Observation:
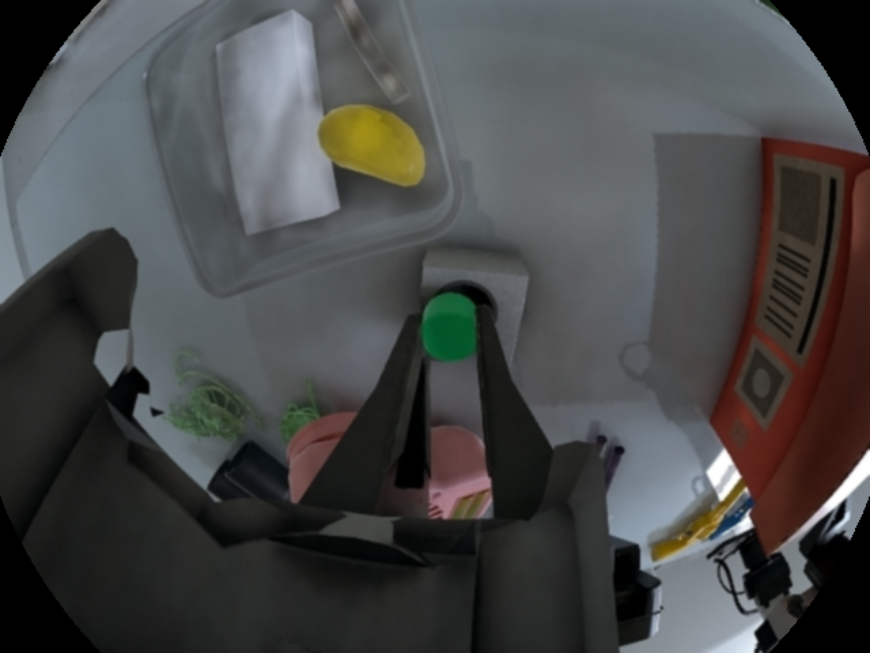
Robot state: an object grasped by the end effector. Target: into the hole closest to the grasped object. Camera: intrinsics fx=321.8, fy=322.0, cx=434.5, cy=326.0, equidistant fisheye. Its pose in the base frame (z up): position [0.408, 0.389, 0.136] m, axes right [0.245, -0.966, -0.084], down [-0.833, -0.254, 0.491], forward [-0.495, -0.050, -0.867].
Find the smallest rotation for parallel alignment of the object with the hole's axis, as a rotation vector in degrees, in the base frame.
[-2, 6, 0]
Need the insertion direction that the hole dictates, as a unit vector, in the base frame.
[0.00, 0.00, -1.00]
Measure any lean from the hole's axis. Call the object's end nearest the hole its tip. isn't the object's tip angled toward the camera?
yes
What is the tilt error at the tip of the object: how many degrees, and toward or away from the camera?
7° toward the camera
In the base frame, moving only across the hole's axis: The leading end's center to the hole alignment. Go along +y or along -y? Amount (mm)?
4 mm -y
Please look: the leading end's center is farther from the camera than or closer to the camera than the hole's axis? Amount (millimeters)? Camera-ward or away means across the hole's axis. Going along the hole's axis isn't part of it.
0 mm
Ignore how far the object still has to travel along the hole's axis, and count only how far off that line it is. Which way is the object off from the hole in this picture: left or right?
left
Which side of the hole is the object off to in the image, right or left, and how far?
Left, 5 mm
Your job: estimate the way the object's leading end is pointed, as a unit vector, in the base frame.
[0.11, 0.03, -0.99]
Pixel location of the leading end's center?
(451, 318)
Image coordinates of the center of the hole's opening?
(463, 314)
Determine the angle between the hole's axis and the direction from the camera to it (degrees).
27
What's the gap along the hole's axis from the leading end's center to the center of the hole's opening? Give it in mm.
4 mm
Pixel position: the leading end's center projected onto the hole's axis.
(463, 318)
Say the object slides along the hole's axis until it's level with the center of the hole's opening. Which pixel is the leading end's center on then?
(451, 313)
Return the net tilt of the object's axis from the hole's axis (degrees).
7
